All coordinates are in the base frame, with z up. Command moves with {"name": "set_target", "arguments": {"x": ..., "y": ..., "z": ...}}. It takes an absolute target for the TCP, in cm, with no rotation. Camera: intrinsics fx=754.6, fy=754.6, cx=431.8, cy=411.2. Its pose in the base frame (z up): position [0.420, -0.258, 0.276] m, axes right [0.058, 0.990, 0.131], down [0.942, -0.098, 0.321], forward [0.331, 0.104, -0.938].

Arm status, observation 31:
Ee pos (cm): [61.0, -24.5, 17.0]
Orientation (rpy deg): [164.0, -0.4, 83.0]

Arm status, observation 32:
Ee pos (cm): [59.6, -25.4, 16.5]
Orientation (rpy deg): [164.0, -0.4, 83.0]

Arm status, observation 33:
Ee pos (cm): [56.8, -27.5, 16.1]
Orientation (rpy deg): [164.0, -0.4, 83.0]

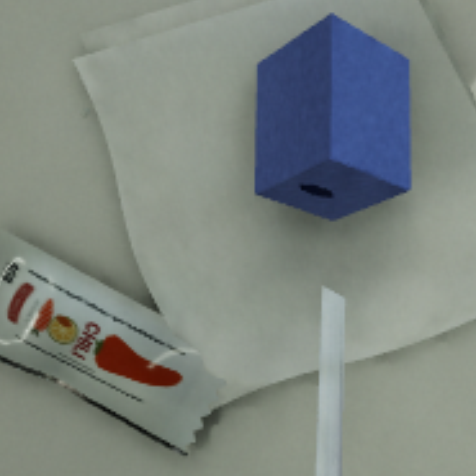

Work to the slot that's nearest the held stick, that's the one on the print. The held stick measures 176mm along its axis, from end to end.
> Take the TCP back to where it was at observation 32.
{"name": "set_target", "arguments": {"x": 59.6, "y": -25.4, "z": 16.5}}
